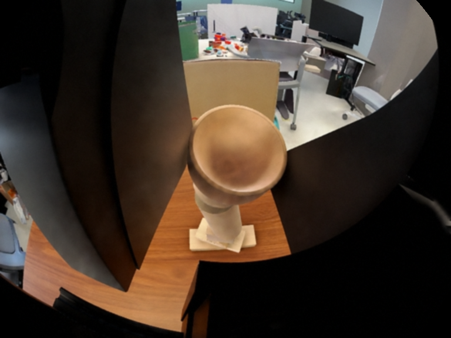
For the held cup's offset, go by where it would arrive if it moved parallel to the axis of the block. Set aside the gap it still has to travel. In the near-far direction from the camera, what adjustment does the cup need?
Move it nearer the camera.
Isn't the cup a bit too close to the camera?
No
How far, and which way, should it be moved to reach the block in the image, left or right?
4 mm left
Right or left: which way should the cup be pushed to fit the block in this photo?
It should be pushed to the left.
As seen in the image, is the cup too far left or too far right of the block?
Too far right
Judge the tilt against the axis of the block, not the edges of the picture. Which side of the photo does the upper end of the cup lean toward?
The right.
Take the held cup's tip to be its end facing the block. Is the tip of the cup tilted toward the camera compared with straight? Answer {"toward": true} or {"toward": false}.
{"toward": false}
